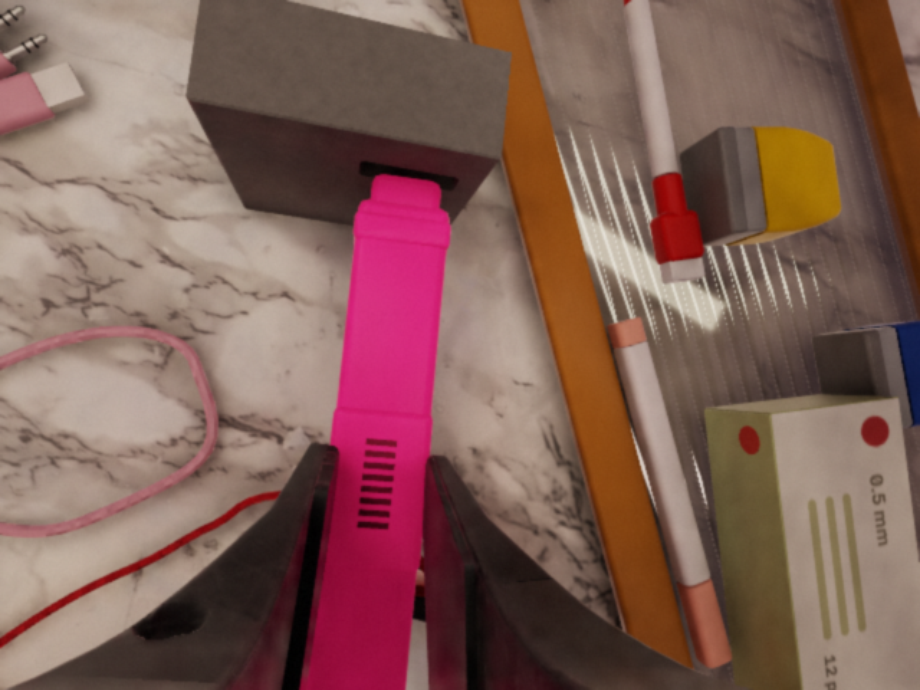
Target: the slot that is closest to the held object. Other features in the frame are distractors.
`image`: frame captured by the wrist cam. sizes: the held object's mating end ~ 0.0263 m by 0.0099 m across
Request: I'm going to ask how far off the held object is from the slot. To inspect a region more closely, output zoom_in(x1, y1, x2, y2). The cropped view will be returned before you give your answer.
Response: zoom_in(120, 80, 600, 560)
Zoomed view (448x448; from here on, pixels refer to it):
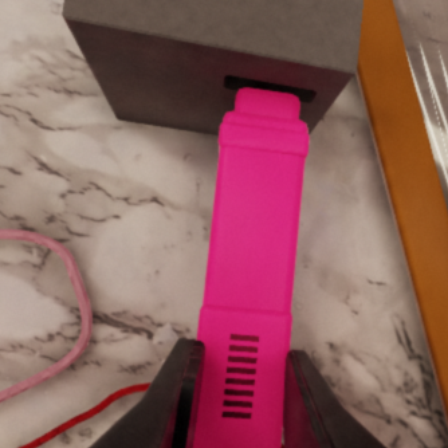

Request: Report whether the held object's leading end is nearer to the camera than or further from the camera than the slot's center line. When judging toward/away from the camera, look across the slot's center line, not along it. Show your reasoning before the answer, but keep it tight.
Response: Leading end at (269, 92), slot at (269, 89)
Gap along the axis ≈ 0.1 mm
Pushed straight in, it lands at (269, 91)
Its miss has a component of 2.2 px further from the camera
Scale that way ≈ 1.21 px/mm
Offset = 2.2 / 1.21 = 1.8 mm
Answer: Further

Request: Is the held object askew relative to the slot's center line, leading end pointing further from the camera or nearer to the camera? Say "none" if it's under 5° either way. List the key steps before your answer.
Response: If it were straight, the held object would be seen about 70° from end-on
It's seen about 69° from end-on
Its back end leans 70 - 69 = 1° nearer to the camera, so its leading end points further from the camera
Answer: none

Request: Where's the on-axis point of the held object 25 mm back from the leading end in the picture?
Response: (260, 172)

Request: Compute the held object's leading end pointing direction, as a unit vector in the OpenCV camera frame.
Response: [0.09, -0.99, 0.10]
